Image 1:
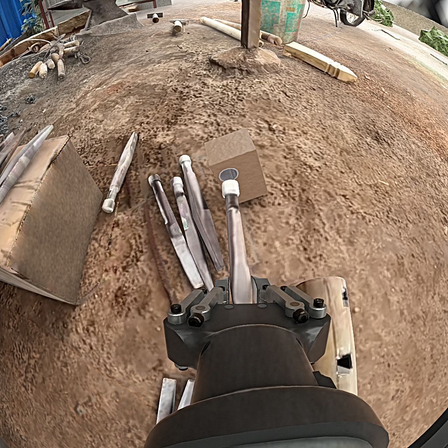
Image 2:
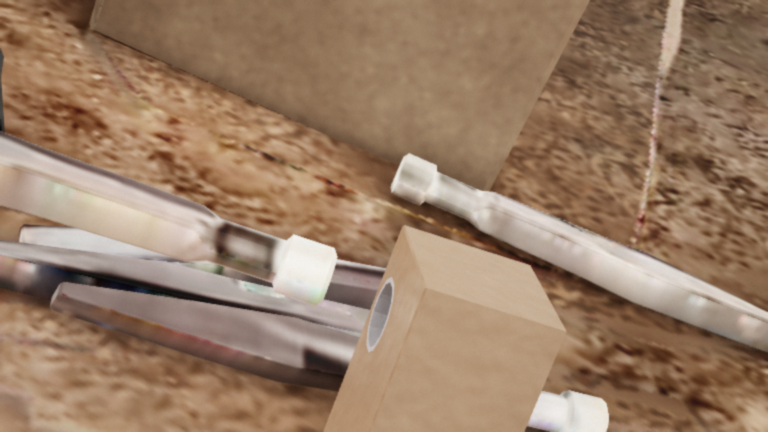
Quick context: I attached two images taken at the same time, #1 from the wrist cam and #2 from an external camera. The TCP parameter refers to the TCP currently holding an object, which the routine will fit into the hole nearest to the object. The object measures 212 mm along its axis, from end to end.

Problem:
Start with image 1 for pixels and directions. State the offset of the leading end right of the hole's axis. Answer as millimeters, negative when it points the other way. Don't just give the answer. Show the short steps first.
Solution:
Leading end at (229, 183), hole at (228, 175)
Gap along the axis ≈ 20.0 mm
Pushed straight in, it lands at (226, 172)
Its miss has a component of 1.3 px left
Scale that way ≈ 0.78 px/mm
Offset = 1.3 / 0.78 = 1.7 mm
So: -1.7
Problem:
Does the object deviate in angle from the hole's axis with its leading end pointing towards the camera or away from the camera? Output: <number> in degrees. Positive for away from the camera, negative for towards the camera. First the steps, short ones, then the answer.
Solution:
Leading end at (229, 183)
50 mm back along its center line: (233, 219)
If it were straight, that would be at (239, 217)
The difference has a component of 0.8 px away from the camera
At about 0.48 px/mm, that's 0.8 / 0.48 = 1.7 mm
Its tail end leans asin(1.7 / 50) = 2° that way, so its leading end points towards the camera
So: -2
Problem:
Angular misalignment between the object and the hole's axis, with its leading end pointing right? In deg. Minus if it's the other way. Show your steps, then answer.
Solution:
Leading end at (229, 183)
50 mm back along its center line: (233, 219)
If it were straight, that would be at (239, 217)
The difference has a component of 5.9 px left
At about 0.91 px/mm, that's 5.9 / 0.91 = 6.5 mm
Its tail end leans asin(6.5 / 50) = 7° that way, so its leading end points right
So: +7
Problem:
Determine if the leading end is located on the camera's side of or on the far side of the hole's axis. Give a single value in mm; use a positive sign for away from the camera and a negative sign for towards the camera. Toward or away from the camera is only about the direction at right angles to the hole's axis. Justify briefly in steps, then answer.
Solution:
Image 1: leading end at (229, 183), hole at (228, 175)
Image 2: leading end at (329, 278), hole at (380, 314)
Let g be the gap along the axis, d the offset away from image 1's camera, and s the offset to the right in image 1
s ≈ -1.6 mm
In image 1 it looks 10.4 mm out along the axis: 0.74 g + 0.68 d = 10.4
In image 2 it looks -6.4 mm across the axis (down is positive): 0.91 d + 0.42 s = -6.4
Solving: g = 19.8 mm, d = -6.3 mm
So: -6.3
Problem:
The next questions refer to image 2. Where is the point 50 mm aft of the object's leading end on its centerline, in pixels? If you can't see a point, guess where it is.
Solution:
(185, 230)
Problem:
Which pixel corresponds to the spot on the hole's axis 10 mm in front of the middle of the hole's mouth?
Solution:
(352, 305)
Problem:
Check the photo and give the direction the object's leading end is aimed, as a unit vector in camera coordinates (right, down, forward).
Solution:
[0.95, 0.32, 0.07]
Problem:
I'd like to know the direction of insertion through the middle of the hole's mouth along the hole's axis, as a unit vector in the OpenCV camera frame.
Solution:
[0.93, 0.30, 0.20]
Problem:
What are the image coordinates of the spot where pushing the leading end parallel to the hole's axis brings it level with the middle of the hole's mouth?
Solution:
(386, 296)
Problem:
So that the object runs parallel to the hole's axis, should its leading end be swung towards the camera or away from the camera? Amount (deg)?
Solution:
Away, 8 degrees
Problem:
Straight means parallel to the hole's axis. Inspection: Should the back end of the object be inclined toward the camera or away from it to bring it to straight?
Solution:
The back end should be inclined 8° toward the camera.
